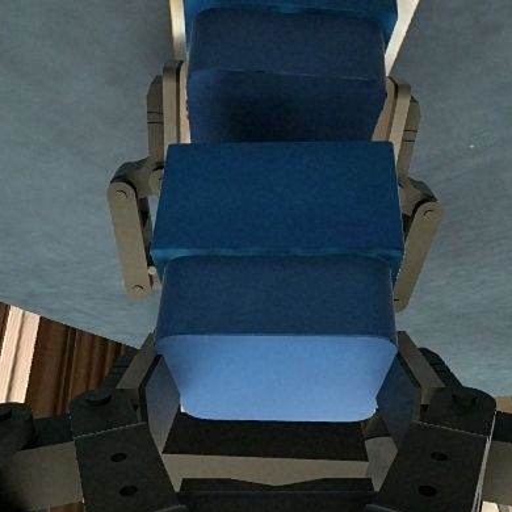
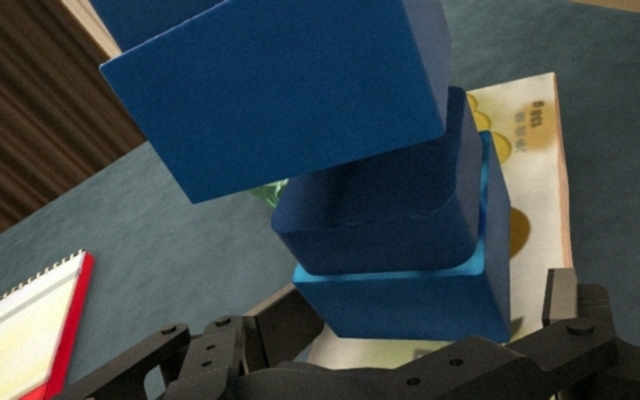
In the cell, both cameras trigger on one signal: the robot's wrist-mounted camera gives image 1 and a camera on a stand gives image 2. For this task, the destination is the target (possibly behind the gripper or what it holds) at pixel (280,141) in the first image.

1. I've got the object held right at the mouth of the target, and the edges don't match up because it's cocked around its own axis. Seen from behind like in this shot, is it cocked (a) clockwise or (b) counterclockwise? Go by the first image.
b
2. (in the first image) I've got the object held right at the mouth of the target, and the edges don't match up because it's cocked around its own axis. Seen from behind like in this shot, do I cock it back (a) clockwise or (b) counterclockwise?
a
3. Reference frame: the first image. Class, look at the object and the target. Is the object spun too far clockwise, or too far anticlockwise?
anticlockwise
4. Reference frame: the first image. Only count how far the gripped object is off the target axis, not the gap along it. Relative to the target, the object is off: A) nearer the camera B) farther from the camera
B
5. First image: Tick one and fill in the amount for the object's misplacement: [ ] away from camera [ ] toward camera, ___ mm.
Away from camera, 9.1 mm
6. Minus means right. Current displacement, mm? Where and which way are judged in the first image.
-0.6 mm
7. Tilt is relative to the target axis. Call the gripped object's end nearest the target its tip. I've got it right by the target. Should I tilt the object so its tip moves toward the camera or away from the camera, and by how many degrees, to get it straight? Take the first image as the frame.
Tip toward the camera, 9°
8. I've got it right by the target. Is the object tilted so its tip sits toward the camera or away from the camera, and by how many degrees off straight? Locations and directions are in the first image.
Tip away from the camera, 9°
